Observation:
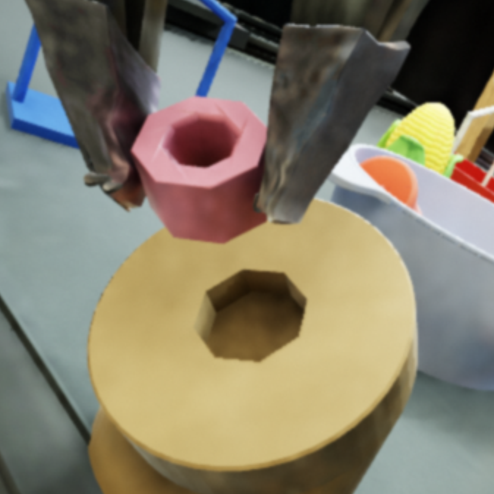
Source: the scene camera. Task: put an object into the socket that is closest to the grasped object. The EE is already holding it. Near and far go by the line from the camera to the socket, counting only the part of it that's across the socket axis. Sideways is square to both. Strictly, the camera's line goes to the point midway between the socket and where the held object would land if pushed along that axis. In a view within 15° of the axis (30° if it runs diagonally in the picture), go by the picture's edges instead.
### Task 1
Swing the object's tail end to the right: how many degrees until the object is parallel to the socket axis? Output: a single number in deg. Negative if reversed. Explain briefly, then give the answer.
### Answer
Leading end at [215, 197]
10 mm back along its center line: [204, 153]
If it were straight, that would be at [198, 154]
The difference has a component of 5.7 px to the right
At about 6.36 px/mm, that's 5.7 / 6.36 = 0.9 mm
Its tail end leans asin(0.9 / 10) = 5° that way, so its leading end points to the left
=> -5

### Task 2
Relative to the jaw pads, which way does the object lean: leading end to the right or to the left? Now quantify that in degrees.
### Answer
Left, 1°

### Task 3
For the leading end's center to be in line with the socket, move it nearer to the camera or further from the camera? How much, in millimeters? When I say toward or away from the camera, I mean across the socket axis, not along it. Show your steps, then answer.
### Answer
Leading end at [215, 197], socket at [250, 313]
Gap along the axis ≈ 24.5 mm
Pushed straight in, it lands at [248, 282]
Its miss has a component of 30.0 px further from the camera
Scale that way ≈ 4.03 px/mm
Offset = 30.0 / 4.03 = 7.4 mm
=> Nearer, 7.4 mm
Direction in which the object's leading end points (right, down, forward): [-0.03, 0.55, 0.83]
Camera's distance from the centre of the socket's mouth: 14.2 cm
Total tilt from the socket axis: 5°
